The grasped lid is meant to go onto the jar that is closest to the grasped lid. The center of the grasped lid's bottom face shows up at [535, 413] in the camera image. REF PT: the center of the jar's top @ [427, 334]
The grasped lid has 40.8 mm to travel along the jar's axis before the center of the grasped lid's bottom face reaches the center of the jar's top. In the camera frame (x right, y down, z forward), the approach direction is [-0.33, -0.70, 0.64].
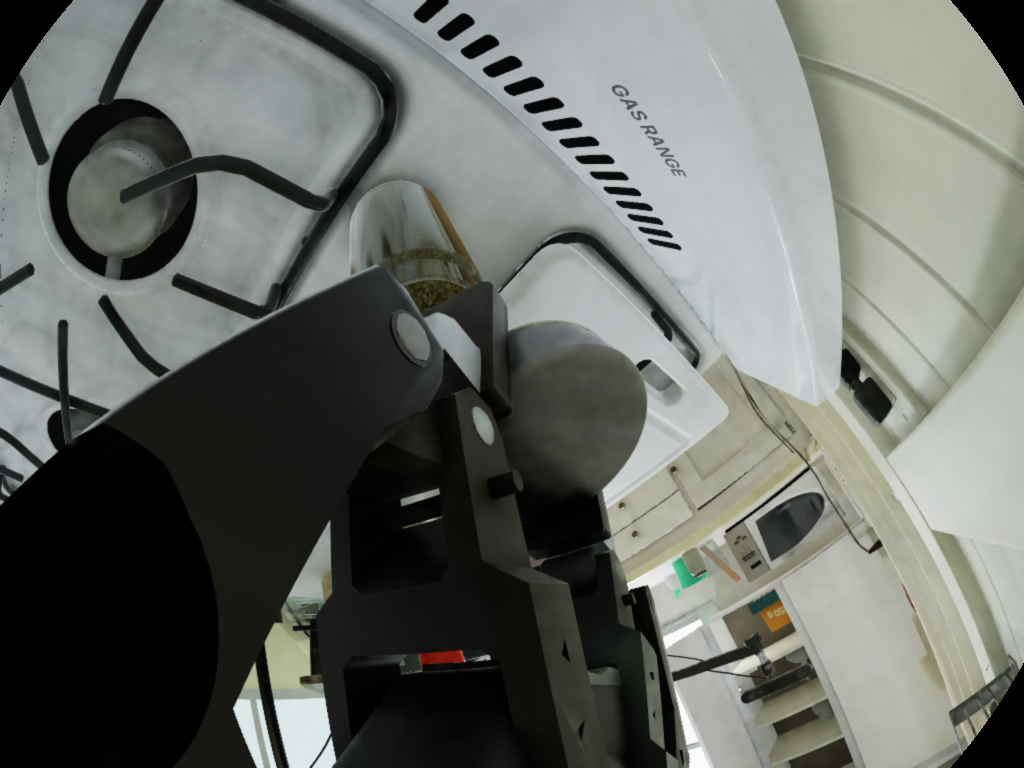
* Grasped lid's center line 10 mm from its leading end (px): [556, 438]
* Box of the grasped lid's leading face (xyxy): [439, 319, 615, 489]
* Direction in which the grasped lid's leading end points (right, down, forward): [-0.40, -0.46, 0.79]
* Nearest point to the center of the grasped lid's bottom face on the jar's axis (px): [461, 443]
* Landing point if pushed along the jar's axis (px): [484, 311]

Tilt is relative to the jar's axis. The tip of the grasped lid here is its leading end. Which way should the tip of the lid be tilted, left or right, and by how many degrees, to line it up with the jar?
Right, 7.9 degrees

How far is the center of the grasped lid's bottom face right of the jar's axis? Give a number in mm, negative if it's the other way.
18

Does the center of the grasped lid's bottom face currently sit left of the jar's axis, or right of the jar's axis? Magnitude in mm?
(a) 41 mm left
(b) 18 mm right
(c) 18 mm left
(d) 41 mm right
b

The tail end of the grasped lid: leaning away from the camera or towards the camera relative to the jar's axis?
Towards
